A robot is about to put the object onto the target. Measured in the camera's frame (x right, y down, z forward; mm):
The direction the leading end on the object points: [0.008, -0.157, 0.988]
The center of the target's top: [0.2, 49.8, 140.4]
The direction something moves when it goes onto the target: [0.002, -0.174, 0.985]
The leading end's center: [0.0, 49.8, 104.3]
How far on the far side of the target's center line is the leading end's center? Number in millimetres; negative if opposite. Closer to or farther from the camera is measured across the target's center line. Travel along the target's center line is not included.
-6.2
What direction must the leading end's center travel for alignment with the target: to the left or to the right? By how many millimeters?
0.1 mm right
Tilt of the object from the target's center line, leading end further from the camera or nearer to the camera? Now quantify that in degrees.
1 deg further
